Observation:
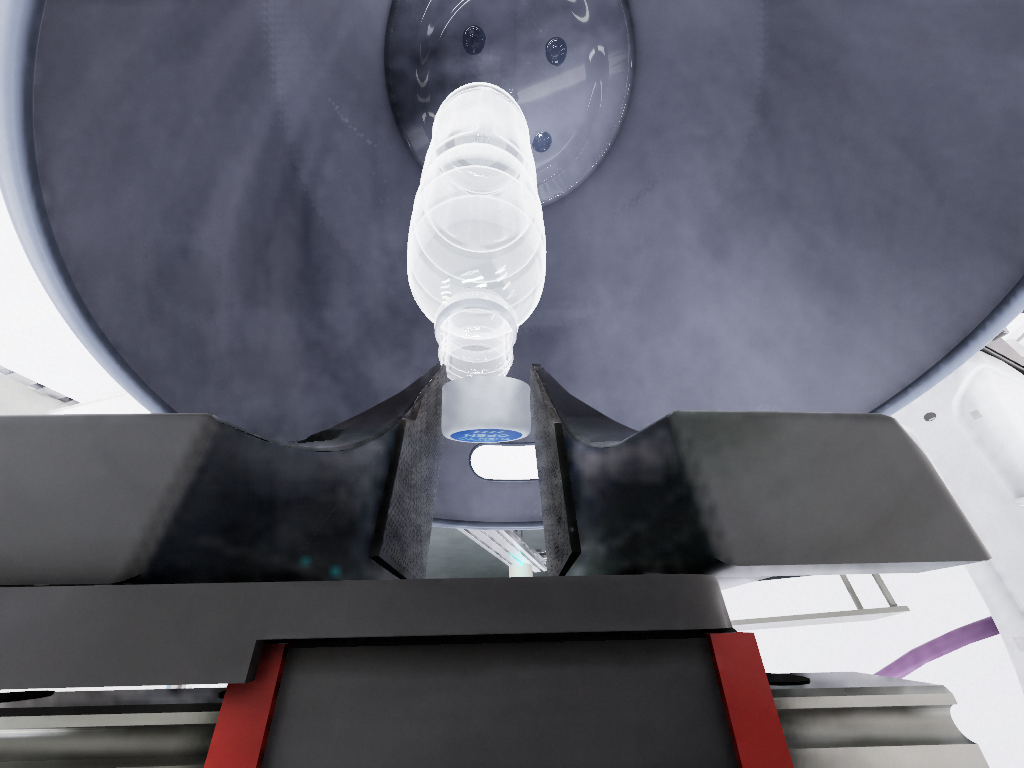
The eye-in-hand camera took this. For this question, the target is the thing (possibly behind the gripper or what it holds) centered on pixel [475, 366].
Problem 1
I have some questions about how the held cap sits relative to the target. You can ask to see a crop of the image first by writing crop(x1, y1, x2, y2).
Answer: crop(400, 310, 570, 480)
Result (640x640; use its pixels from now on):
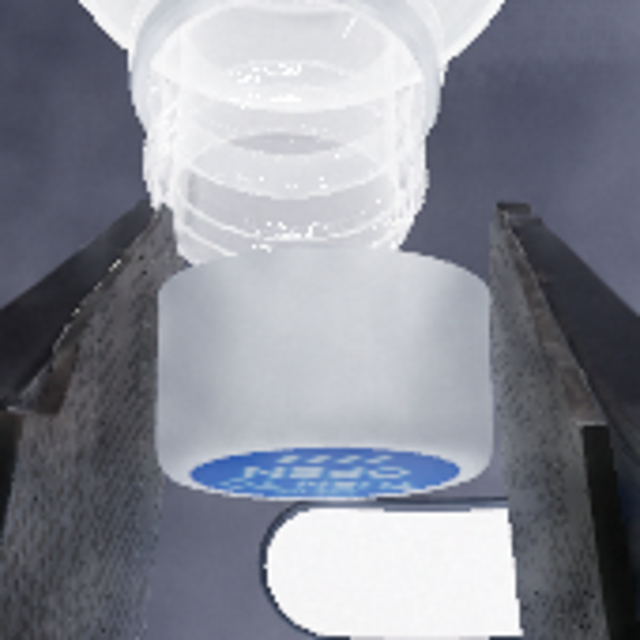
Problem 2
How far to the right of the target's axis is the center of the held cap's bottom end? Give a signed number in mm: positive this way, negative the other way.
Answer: 3.8
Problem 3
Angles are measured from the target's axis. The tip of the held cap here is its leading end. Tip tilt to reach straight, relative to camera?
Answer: 19.6° away from the camera.
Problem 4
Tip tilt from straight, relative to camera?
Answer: 19.6° toward the camera.
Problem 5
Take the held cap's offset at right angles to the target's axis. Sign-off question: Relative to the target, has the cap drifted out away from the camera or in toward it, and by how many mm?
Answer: Out away from the camera, 3.5 mm
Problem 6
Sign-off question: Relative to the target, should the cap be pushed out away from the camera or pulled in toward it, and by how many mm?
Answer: In toward the camera, 3.5 mm
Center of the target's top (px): (284, 214)
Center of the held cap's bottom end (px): (325, 301)
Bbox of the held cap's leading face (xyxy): [157, 245, 489, 346]
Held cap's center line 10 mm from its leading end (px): (325, 405)
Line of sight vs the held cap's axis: 72.5°
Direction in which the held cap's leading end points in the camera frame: [-0.03, -0.95, 0.31]
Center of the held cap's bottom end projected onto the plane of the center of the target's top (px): (324, 237)
